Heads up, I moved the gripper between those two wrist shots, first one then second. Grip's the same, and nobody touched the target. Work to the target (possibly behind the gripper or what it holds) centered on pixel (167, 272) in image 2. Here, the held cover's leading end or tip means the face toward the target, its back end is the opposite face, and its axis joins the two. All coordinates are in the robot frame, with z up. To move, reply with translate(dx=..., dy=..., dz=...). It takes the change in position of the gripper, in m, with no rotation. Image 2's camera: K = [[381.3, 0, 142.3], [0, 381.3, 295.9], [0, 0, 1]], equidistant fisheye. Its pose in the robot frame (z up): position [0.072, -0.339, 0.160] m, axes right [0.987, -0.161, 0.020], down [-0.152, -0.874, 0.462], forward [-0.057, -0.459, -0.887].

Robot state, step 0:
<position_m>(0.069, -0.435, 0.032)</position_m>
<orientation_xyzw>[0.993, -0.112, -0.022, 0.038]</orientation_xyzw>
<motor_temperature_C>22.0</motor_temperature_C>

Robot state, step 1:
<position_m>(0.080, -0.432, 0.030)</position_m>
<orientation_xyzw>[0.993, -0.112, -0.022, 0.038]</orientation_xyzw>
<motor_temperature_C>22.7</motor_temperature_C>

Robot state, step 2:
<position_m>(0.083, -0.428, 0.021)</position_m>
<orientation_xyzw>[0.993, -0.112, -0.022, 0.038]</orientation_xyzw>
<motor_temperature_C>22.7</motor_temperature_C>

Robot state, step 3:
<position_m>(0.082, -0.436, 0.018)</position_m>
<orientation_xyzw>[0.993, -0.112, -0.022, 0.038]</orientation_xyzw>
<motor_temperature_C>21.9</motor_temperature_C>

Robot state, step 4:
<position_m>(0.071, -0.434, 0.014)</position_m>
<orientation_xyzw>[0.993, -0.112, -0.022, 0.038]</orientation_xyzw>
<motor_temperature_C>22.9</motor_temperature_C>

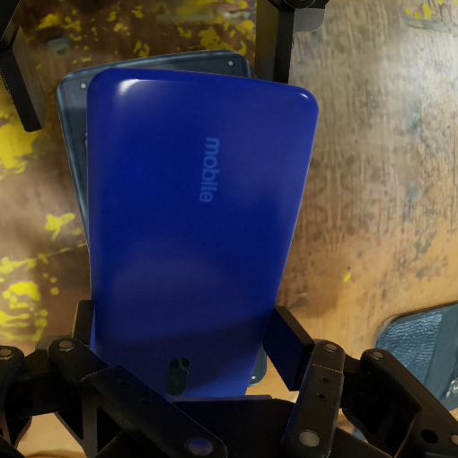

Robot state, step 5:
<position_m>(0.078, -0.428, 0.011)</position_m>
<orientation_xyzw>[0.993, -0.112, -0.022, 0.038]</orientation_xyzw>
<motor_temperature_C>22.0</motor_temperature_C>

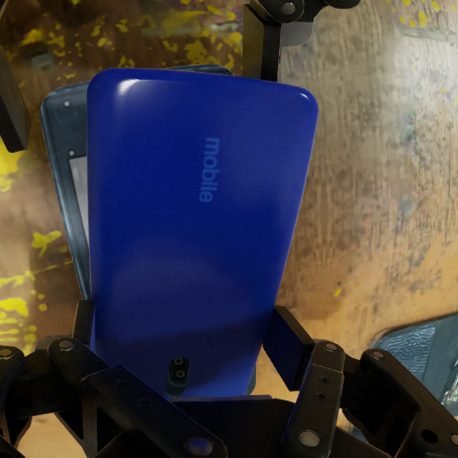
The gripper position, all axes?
(0.078, -0.428, 0.011)

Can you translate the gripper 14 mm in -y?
translate(dx=0.000, dy=-0.014, dz=0.000)
